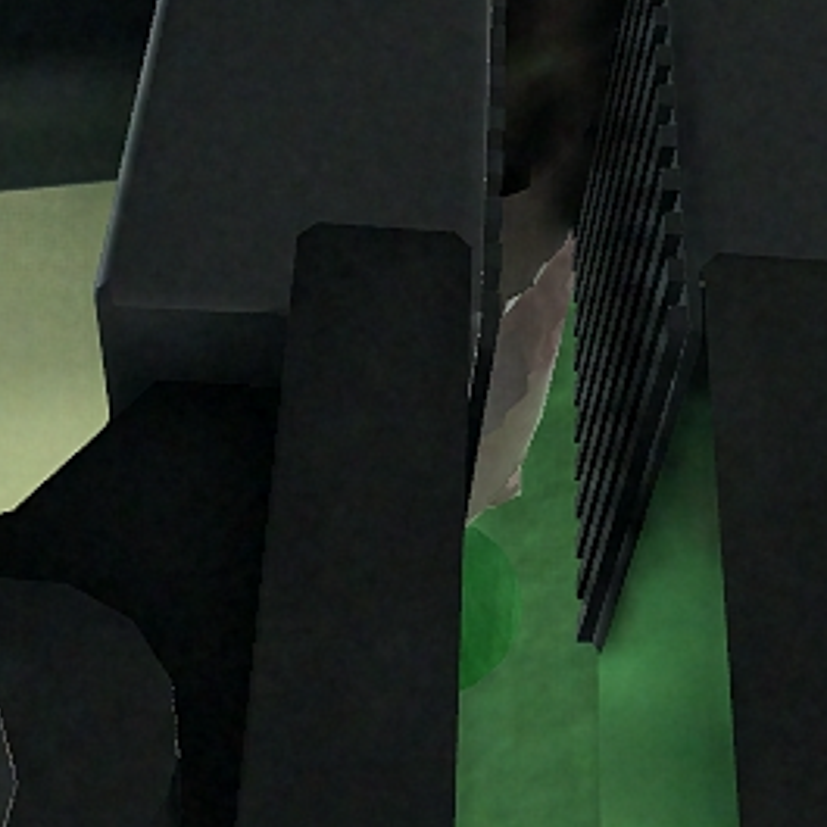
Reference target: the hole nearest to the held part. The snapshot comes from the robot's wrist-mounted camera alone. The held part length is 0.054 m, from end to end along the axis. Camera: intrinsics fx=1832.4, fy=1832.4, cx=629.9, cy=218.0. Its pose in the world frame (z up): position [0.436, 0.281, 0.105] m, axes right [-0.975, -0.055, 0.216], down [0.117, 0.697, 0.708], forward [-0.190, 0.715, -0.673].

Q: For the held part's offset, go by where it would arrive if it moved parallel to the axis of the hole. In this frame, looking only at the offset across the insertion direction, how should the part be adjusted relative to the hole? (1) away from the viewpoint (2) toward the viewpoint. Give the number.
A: 2

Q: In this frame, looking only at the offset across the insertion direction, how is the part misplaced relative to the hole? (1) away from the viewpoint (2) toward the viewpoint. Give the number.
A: 1

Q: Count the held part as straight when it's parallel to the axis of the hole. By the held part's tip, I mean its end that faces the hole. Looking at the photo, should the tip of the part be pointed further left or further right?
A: It should be pointed further right.

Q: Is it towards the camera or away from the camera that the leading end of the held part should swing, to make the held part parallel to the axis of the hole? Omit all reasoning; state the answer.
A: Towards

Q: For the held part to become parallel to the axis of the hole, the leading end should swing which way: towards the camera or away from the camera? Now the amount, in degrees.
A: Towards, 5°

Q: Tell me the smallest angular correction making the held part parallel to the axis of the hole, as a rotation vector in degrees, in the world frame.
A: [6, 0, 3]

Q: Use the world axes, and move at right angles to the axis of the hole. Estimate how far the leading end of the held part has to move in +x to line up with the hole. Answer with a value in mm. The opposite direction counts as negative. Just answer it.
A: 2

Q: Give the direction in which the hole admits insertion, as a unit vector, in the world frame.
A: [0.05, 1.00, 0.00]

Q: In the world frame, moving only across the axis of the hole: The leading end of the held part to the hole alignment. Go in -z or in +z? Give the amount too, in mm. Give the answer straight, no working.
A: +z, 1 mm

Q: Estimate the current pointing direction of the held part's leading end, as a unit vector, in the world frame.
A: [0.09, 0.99, -0.10]
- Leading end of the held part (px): (456, 506)
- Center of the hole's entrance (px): (407, 604)
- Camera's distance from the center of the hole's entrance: 8.7 cm
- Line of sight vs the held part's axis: 31°
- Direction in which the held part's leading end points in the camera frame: [-0.17, 0.63, 0.76]
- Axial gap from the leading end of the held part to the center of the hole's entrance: 5 mm
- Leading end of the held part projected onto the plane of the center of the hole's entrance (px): (452, 574)
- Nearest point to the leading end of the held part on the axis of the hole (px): (408, 537)
